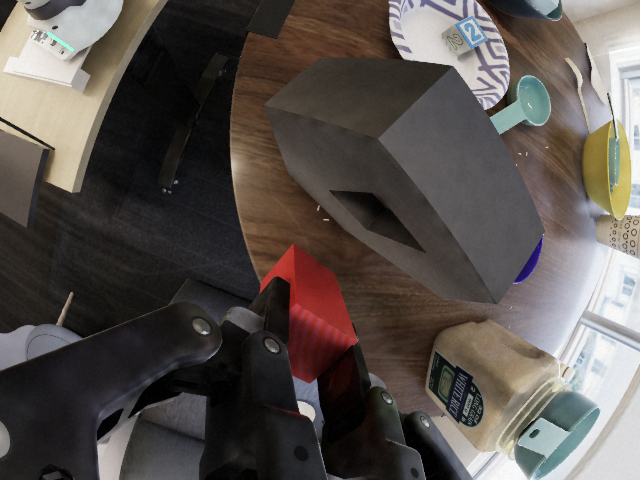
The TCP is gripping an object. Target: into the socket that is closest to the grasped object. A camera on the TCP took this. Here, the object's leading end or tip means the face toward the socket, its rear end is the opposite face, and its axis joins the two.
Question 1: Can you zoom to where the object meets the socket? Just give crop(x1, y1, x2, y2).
crop(250, 130, 520, 400)
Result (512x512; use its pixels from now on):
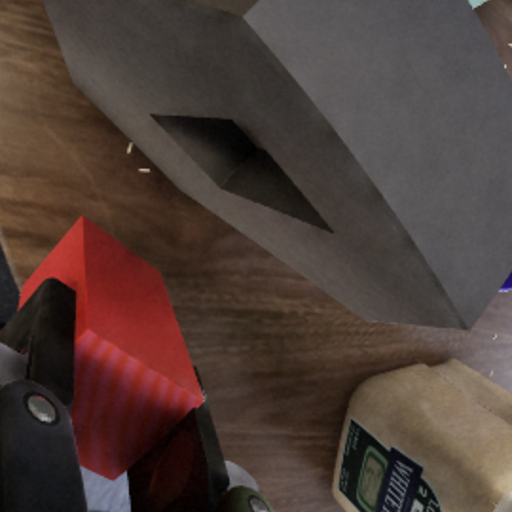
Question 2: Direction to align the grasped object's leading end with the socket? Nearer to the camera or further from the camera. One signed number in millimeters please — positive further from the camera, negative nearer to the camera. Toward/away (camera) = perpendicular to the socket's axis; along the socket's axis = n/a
+2
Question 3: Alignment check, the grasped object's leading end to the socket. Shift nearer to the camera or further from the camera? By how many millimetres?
2 mm further
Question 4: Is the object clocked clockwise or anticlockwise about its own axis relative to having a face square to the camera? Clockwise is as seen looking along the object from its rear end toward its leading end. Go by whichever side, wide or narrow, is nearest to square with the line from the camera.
Clockwise
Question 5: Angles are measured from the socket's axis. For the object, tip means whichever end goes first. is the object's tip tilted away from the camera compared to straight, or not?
no
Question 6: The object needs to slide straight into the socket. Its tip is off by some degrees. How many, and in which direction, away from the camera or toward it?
12 degrees, toward the camera.
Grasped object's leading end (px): (134, 293)
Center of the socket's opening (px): (227, 163)
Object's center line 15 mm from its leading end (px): (94, 336)
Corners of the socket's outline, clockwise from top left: (148, 114), (239, 119), (336, 234), (219, 188)
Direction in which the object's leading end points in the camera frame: [0.64, -0.74, -0.19]
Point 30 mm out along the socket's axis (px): (141, 254)
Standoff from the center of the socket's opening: 38 mm
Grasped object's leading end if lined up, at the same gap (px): (119, 278)
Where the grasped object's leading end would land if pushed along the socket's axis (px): (243, 176)
